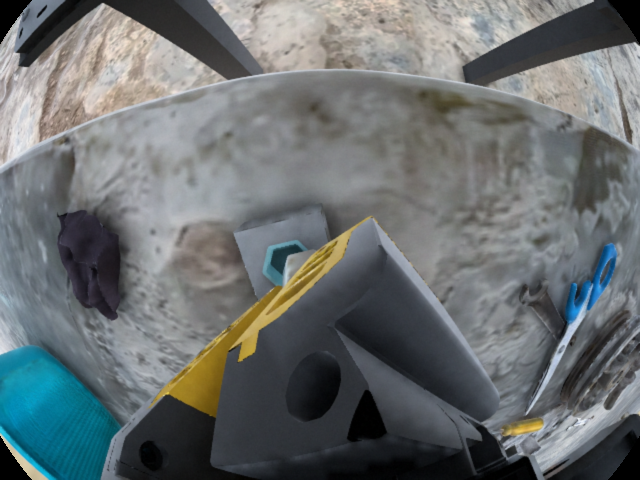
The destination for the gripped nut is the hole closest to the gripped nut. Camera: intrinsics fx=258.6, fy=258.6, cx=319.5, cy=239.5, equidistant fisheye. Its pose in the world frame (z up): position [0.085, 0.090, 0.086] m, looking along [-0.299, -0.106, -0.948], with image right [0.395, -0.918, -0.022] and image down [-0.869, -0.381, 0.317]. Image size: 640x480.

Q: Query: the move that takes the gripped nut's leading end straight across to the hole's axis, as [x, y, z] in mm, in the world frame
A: [-4.5, 6.1, 0.0]
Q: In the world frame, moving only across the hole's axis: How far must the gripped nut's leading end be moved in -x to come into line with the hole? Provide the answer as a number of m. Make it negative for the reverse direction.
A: 0.005
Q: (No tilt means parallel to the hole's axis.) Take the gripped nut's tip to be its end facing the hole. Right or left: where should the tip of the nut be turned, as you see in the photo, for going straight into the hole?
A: right
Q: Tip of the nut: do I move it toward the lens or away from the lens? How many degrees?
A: Away from the lens, 15°
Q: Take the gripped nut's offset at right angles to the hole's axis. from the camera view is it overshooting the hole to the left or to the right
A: to the right
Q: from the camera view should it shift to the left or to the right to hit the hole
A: to the left
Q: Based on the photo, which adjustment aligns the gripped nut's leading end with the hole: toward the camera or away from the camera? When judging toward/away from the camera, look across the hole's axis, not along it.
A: away
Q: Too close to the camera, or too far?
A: Too close.
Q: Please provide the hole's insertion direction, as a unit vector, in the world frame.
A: [0.00, 0.00, -1.00]
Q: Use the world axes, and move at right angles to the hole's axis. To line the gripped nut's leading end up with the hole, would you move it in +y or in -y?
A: +y
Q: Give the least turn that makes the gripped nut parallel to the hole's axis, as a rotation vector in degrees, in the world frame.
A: [-13, 13, 0]
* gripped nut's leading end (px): (306, 268)
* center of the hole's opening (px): (289, 267)
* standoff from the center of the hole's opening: 0.005 m
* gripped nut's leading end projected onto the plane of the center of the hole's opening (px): (307, 263)
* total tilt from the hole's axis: 18°
